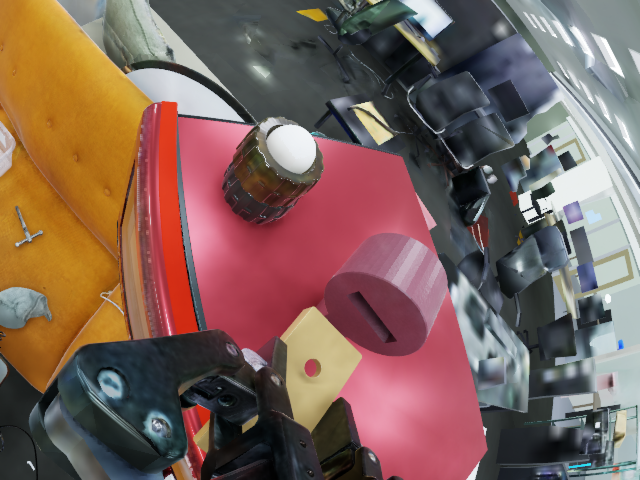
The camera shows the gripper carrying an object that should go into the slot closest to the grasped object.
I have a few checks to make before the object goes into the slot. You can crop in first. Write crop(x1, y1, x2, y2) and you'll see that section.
crop(270, 210, 500, 440)
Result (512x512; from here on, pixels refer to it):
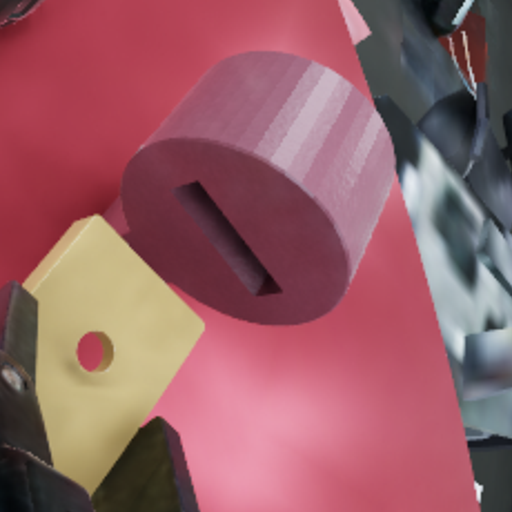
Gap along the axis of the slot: 28.0 mm
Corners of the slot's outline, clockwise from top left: (169, 189), (197, 180), (283, 292), (254, 297)
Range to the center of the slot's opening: 19.2 cm
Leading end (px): (143, 273)

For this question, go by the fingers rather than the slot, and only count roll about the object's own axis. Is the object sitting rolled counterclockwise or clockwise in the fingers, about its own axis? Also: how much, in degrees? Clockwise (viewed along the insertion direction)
Clockwise, 1°
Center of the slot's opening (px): (227, 242)

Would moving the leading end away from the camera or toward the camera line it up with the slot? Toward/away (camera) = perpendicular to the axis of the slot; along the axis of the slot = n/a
Away

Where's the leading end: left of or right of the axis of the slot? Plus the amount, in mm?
Left, 13.1 mm
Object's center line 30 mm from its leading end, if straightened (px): (71, 366)
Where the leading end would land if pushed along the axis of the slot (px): (198, 198)

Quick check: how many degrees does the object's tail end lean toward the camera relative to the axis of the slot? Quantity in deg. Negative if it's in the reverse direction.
-5
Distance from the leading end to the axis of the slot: 15.7 mm
